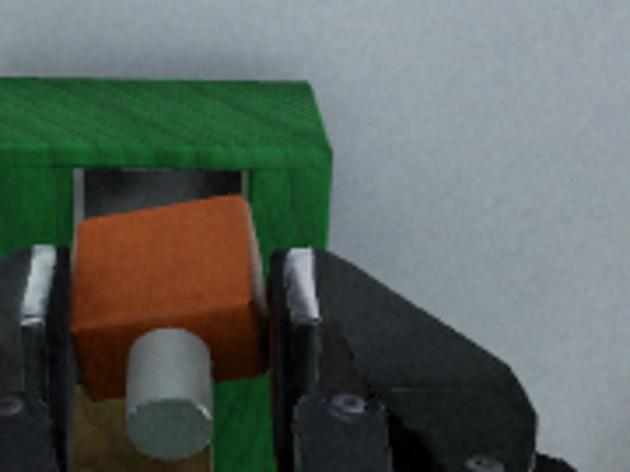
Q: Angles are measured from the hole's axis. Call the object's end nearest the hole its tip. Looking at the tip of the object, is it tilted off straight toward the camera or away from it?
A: Toward

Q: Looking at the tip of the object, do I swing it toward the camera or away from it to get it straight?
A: Away

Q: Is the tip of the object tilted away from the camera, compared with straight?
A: No

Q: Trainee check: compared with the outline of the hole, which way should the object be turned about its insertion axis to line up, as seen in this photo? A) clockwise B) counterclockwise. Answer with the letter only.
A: A

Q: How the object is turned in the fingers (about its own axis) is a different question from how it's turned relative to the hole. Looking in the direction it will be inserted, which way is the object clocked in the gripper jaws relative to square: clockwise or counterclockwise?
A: Counterclockwise

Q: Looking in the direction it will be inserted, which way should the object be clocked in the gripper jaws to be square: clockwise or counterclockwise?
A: Clockwise

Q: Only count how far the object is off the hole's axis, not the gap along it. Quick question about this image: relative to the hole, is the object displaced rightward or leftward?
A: It's displaced rightward.

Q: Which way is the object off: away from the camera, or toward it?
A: toward

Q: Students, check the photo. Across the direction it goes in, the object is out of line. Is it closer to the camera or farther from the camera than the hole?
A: Closer
